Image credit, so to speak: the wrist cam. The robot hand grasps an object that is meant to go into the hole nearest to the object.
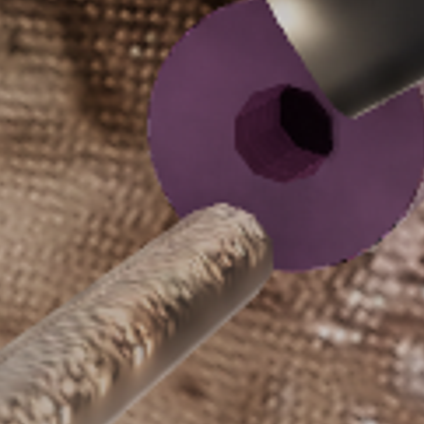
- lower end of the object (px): (227, 250)
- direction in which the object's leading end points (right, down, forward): [0.47, -0.13, 0.87]
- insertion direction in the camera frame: [0.44, -0.08, 0.89]
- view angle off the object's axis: 21 degrees
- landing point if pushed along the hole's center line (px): (276, 215)
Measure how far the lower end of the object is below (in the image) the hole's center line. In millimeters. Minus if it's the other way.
+10.6
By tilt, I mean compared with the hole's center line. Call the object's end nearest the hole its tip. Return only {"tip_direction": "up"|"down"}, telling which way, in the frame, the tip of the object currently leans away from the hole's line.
{"tip_direction": "up"}
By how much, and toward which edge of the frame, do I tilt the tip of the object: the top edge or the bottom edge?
3° toward the bottom edge
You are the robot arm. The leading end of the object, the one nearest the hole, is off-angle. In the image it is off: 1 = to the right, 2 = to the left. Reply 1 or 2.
1
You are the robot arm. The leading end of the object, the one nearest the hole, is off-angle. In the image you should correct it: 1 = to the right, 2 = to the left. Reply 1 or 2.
2
